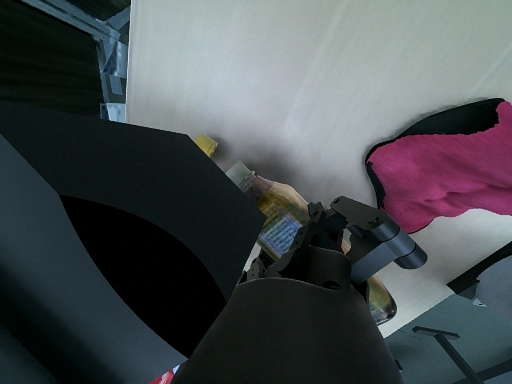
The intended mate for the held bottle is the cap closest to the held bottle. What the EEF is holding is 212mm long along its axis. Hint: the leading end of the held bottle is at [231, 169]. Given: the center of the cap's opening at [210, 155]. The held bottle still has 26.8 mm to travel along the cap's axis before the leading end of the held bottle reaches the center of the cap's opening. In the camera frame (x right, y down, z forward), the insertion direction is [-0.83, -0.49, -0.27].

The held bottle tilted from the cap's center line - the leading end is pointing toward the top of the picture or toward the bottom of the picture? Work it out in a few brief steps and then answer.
Leading end at [231, 169]
50 mm back along its center line: [264, 201]
If it were straight, that would be at [268, 191]
The difference has a component of 10.7 px toward the bottom of the picture
At about 0.88 px/mm, that's 10.7 / 0.88 = 12.2 mm
Its tail end leans asin(12.2 / 50) = 14° that way, so its leading end points toward the top of the picture
Answer: Up

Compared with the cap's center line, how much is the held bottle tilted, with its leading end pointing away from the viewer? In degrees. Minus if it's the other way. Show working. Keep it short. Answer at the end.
If it were straight, the held bottle would be seen about 94° from end-on
It's seen about 79° from end-on
Its tail end leans 94 - 79 = 15° toward the viewer, so its leading end points away from the viewer
Answer: 15
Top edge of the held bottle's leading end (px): [240, 160]
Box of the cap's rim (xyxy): [205, 145, 216, 165]
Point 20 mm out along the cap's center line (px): [226, 164]
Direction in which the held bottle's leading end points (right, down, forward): [-0.70, -0.71, -0.01]
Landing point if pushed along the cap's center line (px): [209, 155]
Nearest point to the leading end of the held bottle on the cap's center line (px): [231, 167]
